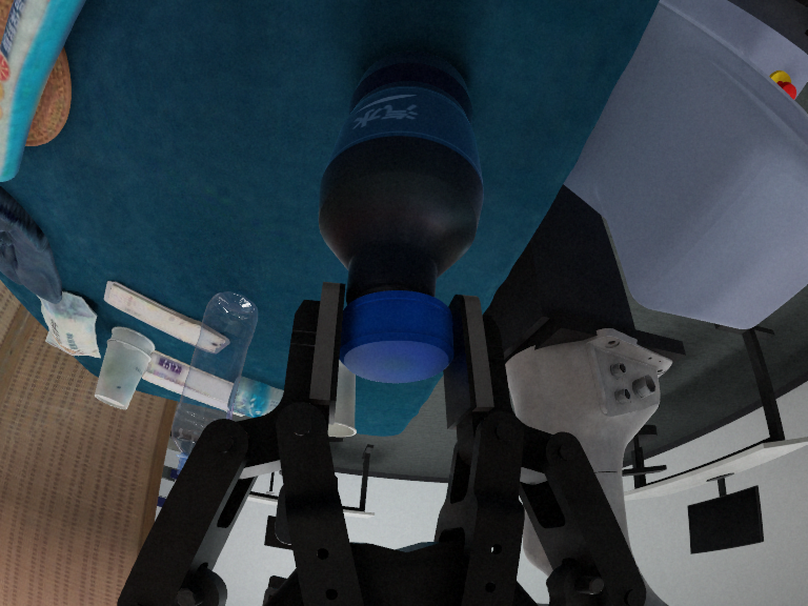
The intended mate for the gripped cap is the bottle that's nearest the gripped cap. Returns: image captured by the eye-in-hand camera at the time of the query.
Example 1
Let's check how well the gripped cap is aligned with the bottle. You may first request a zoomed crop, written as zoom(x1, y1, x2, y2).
zoom(290, 220, 490, 420)
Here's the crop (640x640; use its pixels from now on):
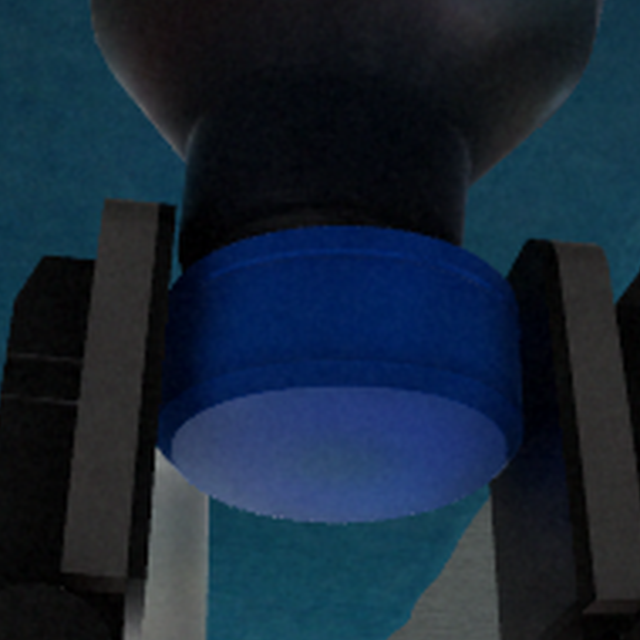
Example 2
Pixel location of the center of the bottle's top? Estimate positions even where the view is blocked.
(316, 281)
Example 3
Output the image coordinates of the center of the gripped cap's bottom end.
(340, 321)
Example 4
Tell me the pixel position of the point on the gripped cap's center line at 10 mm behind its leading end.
(341, 413)
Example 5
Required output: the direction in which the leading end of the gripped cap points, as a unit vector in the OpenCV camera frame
[-0.02, -0.83, 0.56]
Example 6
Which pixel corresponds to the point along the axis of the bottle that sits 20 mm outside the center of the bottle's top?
(298, 469)
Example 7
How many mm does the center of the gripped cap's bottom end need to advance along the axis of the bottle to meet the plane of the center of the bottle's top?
3.3 mm
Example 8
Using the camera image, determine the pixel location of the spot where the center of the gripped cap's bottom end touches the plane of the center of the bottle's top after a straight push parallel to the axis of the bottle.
(342, 293)
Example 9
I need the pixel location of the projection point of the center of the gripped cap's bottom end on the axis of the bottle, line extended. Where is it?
(313, 310)
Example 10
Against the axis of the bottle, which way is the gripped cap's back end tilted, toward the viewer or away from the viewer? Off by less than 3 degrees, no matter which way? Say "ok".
ok
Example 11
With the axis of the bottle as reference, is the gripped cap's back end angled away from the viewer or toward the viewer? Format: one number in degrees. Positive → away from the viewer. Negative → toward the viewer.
-1
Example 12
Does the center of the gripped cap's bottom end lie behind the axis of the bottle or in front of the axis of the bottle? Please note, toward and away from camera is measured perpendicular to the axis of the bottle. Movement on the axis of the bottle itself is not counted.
Behind
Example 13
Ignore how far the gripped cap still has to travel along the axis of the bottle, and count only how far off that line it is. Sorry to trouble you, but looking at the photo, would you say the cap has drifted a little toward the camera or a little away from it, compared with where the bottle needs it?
away
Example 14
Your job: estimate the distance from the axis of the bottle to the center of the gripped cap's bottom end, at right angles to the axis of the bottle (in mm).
3.1
